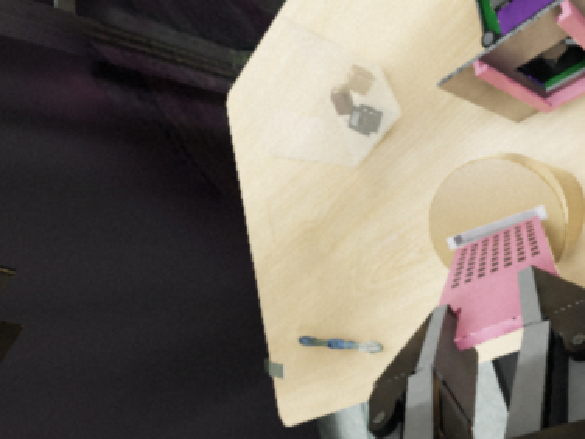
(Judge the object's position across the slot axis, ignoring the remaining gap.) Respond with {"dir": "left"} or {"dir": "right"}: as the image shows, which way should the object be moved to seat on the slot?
{"dir": "left"}
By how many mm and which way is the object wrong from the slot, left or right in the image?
3.4 mm right
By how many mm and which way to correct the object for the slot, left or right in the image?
3.4 mm left
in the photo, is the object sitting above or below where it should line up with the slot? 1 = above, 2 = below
2
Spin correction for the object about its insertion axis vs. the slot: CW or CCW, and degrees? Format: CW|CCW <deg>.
CW 2.0
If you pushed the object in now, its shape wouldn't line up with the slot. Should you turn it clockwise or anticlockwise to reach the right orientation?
Turn it clockwise.
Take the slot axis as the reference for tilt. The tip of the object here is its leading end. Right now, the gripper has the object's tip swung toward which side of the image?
Left
